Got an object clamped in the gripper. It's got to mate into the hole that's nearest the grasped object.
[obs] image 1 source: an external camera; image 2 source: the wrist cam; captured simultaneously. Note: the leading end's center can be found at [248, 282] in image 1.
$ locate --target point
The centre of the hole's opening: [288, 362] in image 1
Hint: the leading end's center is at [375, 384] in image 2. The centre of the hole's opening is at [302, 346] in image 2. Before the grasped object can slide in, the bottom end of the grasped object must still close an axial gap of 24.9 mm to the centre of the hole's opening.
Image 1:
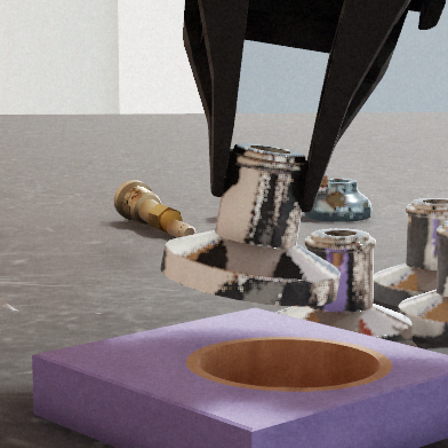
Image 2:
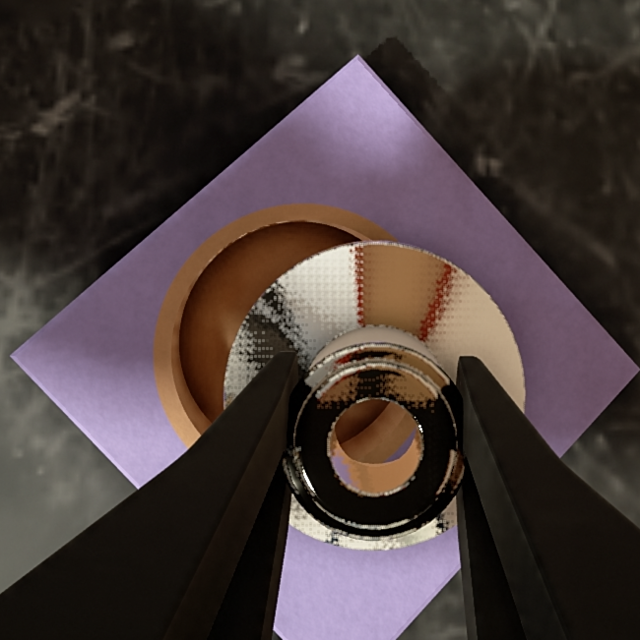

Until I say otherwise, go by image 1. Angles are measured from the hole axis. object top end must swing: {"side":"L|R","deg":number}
{"side":"L","deg":9}
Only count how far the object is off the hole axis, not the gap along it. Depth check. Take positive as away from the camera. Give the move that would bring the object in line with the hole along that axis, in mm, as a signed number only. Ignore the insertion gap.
-3.9
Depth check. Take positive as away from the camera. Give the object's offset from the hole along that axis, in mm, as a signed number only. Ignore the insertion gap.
+3.9
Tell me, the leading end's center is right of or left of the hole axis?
Left
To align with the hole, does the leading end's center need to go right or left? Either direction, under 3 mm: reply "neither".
Right
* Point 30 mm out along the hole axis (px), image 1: [288, 269]
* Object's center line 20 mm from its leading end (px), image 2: [375, 408]
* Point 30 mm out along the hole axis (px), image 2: [312, 369]
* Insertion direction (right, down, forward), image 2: [-0.19, 0.09, 0.98]
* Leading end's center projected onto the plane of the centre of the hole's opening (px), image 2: [358, 363]
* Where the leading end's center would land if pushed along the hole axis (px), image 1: [248, 358]
